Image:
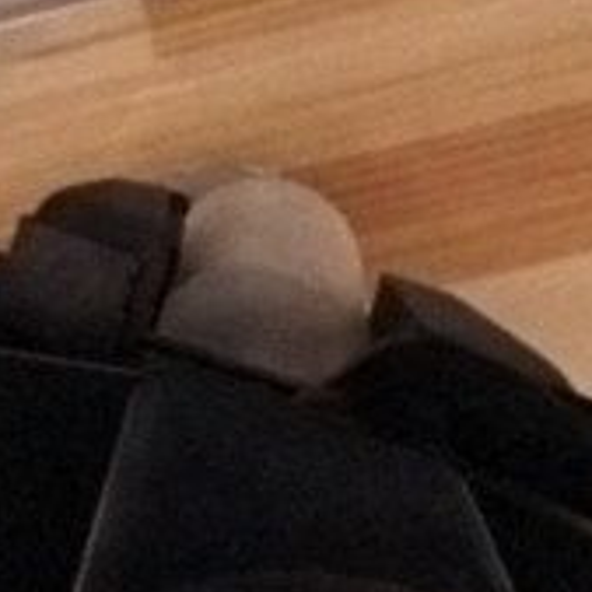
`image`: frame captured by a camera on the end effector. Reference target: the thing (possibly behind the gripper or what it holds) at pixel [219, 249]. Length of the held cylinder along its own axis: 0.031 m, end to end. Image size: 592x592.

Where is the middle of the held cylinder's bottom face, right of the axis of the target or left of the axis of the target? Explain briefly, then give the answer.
Leading end at (266, 263), target at (219, 249)
Gap along the axis ≈ 13.4 mm
Pushed straight on, it lands at (267, 256)
Its miss has a component of 47.5 px right
Scale that way ≈ 5.99 px/mm
Offset = 47.5 / 5.99 = 7.9 mm
Answer: right
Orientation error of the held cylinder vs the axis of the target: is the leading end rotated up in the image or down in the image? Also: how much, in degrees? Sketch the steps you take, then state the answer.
Leading end at (266, 263)
20 mm back along its center line: (260, 327)
If it were straight, that would be at (263, 275)
The difference has a component of 53.0 px down in the image
At about 7.61 px/mm, that's 53.0 / 7.61 = 7.0 mm
Its rear end leans asin(7.0 / 20) = 20° that way, so its leading end points up in the image
Answer: up, 20°
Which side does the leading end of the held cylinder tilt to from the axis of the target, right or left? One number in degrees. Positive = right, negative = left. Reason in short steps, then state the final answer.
Leading end at (266, 263)
20 mm back along its center line: (260, 327)
If it were straight, that would be at (263, 275)
The difference has a component of 3.9 px left
At about 7.33 px/mm, that's 3.9 / 7.33 = 0.5 mm
Its rear end leans asin(0.5 / 20) = 1° that way, so its leading end points right
Answer: 1
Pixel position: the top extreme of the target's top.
(219, 162)
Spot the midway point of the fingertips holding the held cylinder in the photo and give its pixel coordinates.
(260, 311)
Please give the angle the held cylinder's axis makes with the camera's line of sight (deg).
25°
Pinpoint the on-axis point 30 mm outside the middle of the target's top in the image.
(207, 265)
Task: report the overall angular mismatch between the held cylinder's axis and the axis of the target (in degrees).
20°
